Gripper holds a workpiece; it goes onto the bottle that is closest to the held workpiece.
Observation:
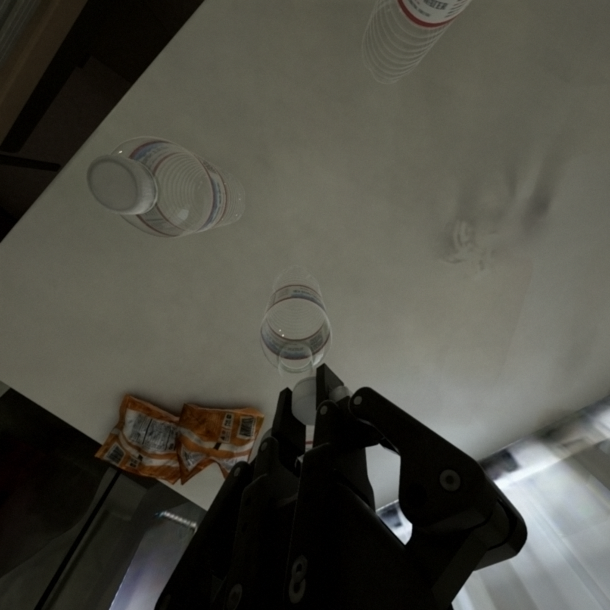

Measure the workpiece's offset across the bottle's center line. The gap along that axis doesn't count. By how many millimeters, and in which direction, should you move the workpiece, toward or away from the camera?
12 mm toward the camera
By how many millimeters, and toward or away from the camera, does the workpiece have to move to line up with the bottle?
12 mm toward the camera.
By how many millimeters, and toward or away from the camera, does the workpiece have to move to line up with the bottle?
12 mm toward the camera.
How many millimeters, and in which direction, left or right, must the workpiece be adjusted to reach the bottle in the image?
11 mm, left
